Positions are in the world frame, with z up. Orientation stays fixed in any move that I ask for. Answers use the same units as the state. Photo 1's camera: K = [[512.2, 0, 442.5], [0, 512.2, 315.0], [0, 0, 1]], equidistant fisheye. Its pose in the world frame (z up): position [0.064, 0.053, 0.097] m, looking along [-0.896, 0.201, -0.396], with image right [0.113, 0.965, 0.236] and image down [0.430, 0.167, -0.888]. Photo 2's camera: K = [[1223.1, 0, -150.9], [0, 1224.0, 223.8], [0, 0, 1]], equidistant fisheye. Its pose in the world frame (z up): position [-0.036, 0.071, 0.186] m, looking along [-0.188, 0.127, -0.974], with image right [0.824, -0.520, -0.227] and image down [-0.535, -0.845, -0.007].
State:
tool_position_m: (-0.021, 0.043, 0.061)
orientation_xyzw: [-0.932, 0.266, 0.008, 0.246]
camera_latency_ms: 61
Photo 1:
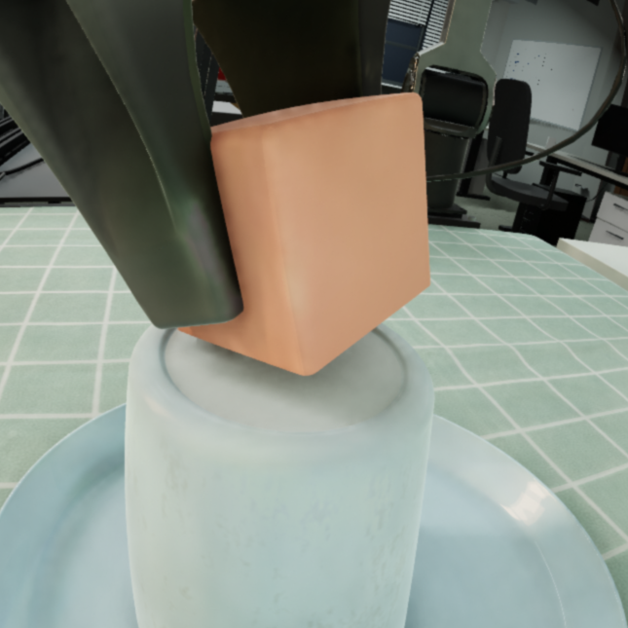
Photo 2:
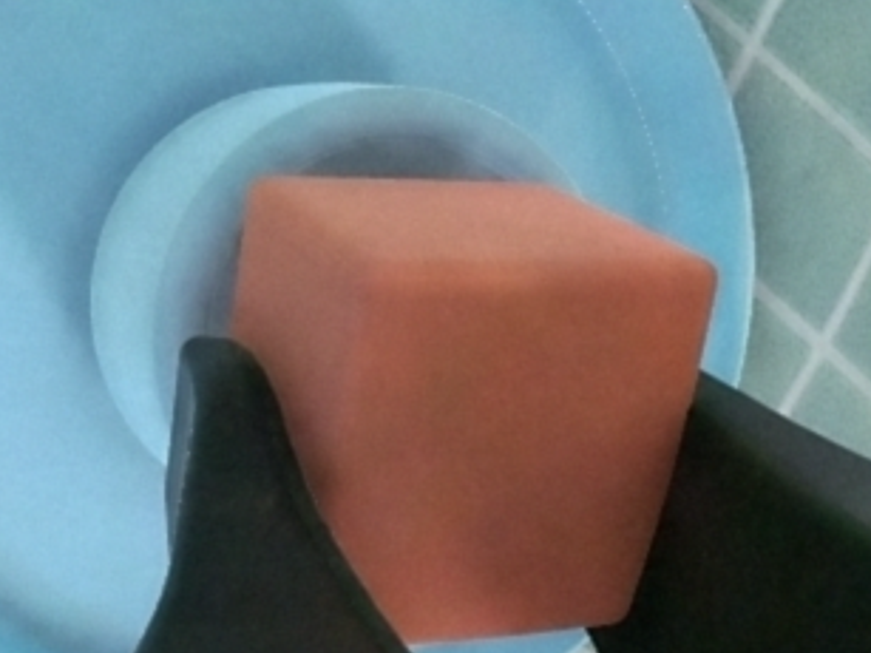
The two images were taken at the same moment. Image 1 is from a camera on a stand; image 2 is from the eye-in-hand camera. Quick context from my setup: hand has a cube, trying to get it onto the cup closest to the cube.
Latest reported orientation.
[-0.932, 0.266, 0.008, 0.246]

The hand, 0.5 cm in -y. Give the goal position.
(-0.021, 0.038, 0.061)
